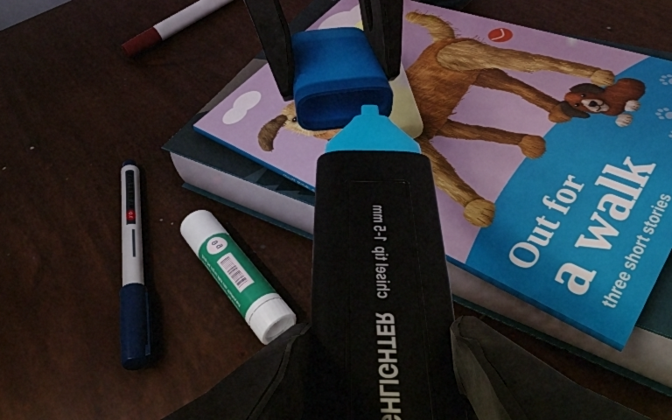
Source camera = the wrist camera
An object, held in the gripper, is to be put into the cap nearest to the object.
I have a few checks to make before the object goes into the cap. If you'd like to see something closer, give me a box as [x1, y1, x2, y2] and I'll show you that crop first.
[270, 0, 510, 240]
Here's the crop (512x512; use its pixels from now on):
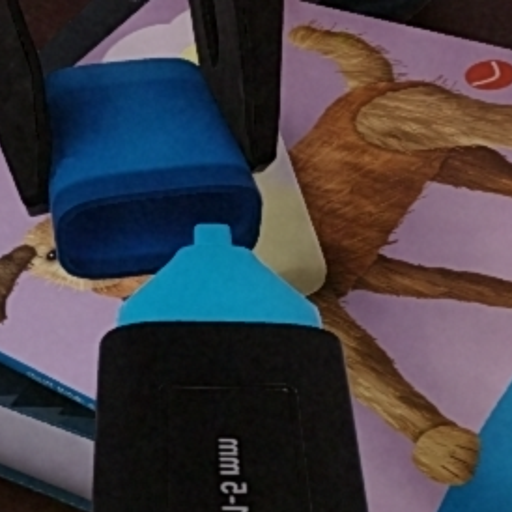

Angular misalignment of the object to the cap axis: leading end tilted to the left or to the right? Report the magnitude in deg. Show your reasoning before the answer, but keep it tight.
Leading end at [211, 227]
30 mm back along its center line: [220, 396]
If it were straight, that would be at [270, 398]
The difference has a component of 47.1 px to the left
At about 9.18 px/mm, that's 47.1 / 9.18 = 5.1 mm
Its rear end leans asin(5.1 / 30) = 10° that way, so its leading end points to the right
Answer: right, 10 degrees

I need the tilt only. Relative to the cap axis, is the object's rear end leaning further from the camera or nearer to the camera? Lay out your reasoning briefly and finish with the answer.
If it were straight, the object would be seen about 41° from end-on
It's seen about 37° from end-on
Its rear end leans 41 - 37 = 4° nearer to the camera, so its leading end points further from the camera
Answer: nearer

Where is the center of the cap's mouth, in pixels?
[160, 233]

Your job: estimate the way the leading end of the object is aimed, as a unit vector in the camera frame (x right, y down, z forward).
[0.01, -0.75, 0.66]

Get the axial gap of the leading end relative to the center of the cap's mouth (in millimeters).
1.2 mm

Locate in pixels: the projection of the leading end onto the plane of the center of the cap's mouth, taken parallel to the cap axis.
[209, 221]

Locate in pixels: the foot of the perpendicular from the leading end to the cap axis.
[162, 239]
